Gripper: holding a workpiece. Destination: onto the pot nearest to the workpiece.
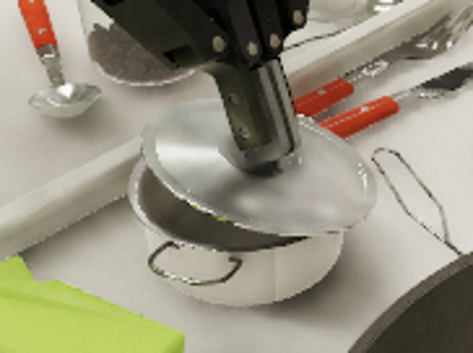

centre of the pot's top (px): [242, 178]
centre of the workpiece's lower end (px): [260, 163]
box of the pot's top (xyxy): [127, 118, 357, 251]
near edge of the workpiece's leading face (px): [267, 234]
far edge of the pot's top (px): [239, 118]
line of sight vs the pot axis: 55°
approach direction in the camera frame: [0.04, 0.82, 0.58]
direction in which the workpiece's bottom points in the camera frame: [-0.24, 0.82, 0.51]
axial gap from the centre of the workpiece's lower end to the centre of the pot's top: 18 mm
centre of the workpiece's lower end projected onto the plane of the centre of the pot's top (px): [261, 198]
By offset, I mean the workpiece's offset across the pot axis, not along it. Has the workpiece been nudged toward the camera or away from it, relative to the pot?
Toward it
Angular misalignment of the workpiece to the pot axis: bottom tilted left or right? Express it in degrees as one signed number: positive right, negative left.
-17
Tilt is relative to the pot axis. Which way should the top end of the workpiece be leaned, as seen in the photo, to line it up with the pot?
Left
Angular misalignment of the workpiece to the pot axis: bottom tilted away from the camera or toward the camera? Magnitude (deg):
toward, 3°
